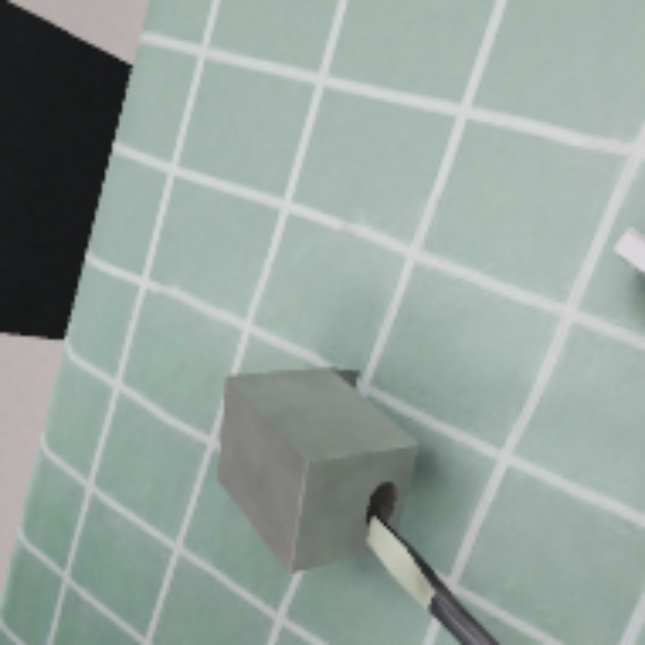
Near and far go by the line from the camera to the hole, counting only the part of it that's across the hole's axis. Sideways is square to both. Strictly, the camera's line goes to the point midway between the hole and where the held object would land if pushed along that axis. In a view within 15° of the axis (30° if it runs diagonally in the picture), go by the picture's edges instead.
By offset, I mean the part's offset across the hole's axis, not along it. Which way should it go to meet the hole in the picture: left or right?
Right
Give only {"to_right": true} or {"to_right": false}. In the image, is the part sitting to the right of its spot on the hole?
{"to_right": false}
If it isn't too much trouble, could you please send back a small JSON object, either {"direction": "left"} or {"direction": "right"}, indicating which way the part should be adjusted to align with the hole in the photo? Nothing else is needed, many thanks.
{"direction": "right"}
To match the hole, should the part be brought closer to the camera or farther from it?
Farther
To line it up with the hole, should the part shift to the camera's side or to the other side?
the other side
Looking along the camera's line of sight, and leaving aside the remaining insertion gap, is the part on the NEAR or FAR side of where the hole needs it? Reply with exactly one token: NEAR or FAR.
NEAR
